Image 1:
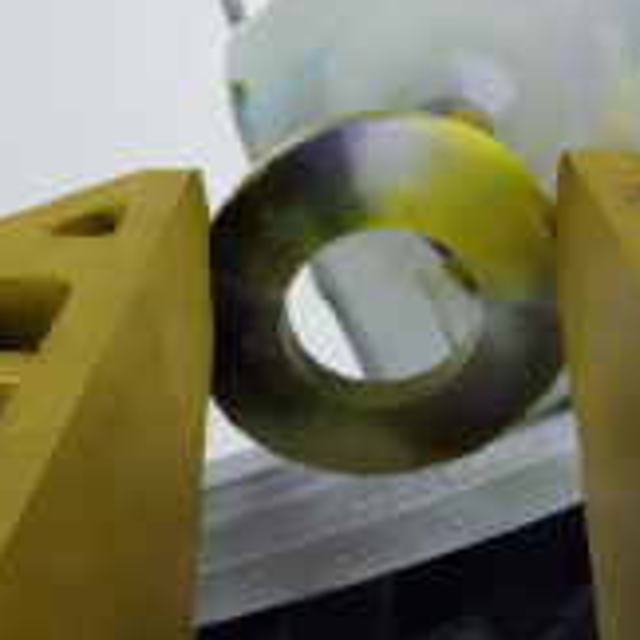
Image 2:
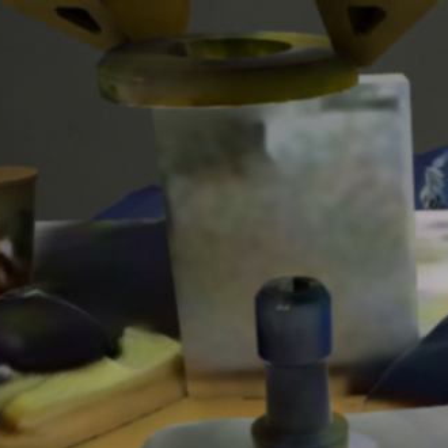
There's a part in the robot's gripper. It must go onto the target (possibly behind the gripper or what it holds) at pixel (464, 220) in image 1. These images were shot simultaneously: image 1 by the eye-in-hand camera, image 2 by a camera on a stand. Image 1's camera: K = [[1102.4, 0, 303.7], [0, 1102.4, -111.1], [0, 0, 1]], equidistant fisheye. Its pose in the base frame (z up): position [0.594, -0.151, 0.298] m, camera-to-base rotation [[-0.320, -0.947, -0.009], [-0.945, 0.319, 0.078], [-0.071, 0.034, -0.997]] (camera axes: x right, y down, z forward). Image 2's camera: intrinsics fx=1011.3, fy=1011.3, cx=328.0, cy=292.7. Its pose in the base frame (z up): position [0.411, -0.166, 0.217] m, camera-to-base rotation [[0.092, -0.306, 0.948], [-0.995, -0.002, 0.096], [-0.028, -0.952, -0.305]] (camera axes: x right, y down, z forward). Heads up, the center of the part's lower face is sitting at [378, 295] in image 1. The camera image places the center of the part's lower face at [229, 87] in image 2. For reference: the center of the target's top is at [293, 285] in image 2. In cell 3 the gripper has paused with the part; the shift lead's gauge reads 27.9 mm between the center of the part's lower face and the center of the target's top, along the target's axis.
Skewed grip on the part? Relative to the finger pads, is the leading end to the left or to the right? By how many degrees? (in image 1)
right, 0.3°

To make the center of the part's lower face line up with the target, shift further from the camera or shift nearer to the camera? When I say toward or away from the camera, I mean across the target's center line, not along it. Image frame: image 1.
further

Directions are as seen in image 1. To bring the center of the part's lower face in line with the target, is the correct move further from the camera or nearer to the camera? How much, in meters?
further, 0.0033 m

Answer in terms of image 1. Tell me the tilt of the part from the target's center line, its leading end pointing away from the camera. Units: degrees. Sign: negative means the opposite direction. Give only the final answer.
-1.9

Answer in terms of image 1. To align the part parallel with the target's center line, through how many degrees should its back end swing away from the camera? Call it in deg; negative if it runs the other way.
-1.9
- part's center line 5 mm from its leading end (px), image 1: [378, 318]
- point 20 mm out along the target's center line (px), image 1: [477, 284]
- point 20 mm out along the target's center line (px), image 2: [288, 148]
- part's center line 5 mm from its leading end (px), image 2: [227, 51]
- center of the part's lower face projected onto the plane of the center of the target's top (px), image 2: [240, 275]
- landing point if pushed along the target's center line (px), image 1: [380, 203]

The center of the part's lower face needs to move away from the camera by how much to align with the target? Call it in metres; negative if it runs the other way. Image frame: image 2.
-0.0066

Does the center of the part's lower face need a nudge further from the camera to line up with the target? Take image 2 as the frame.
no
